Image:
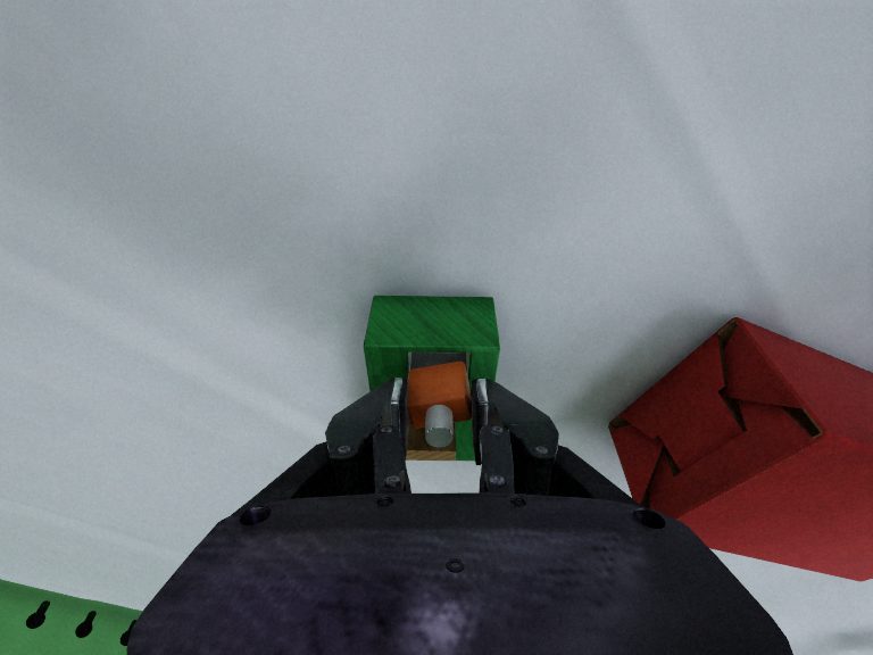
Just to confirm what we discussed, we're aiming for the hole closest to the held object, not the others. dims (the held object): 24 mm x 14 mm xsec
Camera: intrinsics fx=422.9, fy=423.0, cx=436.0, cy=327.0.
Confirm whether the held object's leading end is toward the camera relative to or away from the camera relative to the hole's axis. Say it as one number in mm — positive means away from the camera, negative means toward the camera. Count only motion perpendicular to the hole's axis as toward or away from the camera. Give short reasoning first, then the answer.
Leading end at (438, 375), hole at (438, 366)
Gap along the axis ≈ 4.5 mm
Pushed straight in, it lands at (438, 368)
Its miss has a component of 1.2 px away from the camera
Scale that way ≈ 1.59 px/mm
Offset = 1.2 / 1.59 = 0.8 mm
Final answer: 0.8
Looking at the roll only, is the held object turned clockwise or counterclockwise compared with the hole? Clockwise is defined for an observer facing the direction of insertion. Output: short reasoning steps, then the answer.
Across its leading end, its midline runs from (412, 380) to (465, 371)
Matched to the hole, that would run from (411, 375) to (466, 376)
So it's rolled about 12° counterclockwise
Final answer: Counterclockwise
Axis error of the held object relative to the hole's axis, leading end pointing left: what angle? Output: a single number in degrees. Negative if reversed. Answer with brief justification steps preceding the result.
Leading end at (438, 375)
30 mm back along its center line: (439, 425)
If it were straight, that would be at (438, 436)
The difference has a component of 0.9 px right
At about 2.73 px/mm, that's 0.9 / 2.73 = 0.3 mm
Its rear end leans asin(0.3 / 30) = 1° that way, so its leading end points left
Final answer: 1
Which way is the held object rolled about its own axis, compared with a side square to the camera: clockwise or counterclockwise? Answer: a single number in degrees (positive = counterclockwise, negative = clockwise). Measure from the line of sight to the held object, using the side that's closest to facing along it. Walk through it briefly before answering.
Across its leading end, its midline runs from (412, 380) to (465, 371)
Square to the camera, that would run from (411, 376) to (466, 375)
So it's rolled about 11° counterclockwise
Final answer: 11
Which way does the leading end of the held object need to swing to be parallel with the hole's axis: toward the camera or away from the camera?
Toward
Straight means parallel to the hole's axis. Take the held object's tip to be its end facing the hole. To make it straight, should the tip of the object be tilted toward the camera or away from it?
The tip should be tilted 12° toward the camera.
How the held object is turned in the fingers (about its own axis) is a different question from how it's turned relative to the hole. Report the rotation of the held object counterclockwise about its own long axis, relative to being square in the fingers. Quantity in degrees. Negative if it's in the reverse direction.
12
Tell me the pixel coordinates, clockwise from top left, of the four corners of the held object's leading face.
(408, 368), (462, 358), (468, 383), (415, 392)
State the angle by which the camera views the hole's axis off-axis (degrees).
47
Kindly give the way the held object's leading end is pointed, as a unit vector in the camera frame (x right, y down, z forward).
[0.00, -0.50, 0.87]
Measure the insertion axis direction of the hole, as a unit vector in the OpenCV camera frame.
[0.01, -0.67, 0.75]
